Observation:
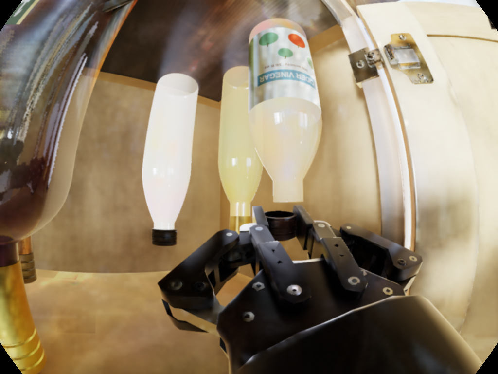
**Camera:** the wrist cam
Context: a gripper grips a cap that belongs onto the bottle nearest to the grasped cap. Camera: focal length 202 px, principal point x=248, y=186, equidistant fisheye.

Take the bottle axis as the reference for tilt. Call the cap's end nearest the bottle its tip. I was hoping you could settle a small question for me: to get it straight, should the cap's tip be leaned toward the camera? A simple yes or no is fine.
No

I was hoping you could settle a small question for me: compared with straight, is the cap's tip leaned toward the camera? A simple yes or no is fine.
Yes

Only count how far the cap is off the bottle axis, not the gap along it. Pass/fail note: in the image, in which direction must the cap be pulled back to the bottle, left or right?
Right

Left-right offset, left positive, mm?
7.9 mm
